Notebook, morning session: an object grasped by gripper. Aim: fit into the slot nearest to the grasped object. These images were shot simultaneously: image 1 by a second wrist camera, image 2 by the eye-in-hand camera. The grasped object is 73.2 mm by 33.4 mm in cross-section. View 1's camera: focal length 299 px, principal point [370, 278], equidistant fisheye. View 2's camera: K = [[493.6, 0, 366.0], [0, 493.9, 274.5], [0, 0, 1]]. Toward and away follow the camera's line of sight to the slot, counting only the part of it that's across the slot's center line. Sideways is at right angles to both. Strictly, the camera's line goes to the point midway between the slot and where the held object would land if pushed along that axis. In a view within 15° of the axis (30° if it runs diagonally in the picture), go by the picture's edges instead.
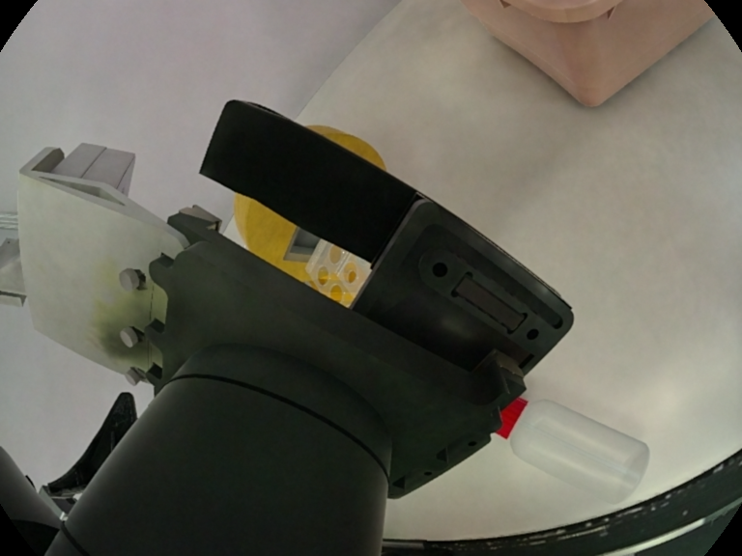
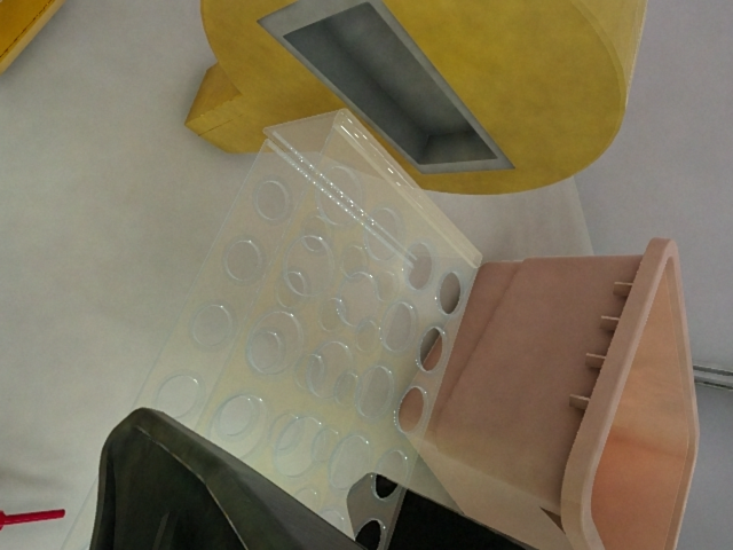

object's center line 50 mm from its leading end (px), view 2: [321, 349]
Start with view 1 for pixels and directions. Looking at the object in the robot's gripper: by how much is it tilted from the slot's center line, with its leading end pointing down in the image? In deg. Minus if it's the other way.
-5.9
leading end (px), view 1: [345, 229]
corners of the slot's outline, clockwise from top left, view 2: [281, 35], [368, 0], [498, 158], [419, 165]
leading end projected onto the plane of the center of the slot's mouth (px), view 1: [323, 210]
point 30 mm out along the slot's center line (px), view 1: [345, 232]
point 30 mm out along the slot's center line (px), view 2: [372, 187]
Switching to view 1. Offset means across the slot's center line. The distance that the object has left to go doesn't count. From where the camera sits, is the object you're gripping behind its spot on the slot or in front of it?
In front
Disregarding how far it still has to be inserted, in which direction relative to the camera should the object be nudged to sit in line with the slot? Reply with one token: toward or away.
away
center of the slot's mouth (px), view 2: [400, 102]
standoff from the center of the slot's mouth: 31.6 mm
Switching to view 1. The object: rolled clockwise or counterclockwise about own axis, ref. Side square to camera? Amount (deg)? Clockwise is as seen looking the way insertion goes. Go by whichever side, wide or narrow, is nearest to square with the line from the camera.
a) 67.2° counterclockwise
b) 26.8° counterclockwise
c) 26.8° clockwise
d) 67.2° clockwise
b
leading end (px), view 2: [383, 196]
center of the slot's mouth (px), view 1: [325, 214]
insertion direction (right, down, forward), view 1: [-0.59, -0.57, 0.57]
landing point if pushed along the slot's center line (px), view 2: [412, 106]
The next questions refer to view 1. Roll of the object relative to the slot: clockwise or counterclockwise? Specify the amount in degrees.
counterclockwise, 1.1°
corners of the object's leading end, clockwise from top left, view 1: [354, 178], [388, 191], [339, 271], [304, 268]
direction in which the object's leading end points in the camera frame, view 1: [-0.54, -0.65, 0.53]
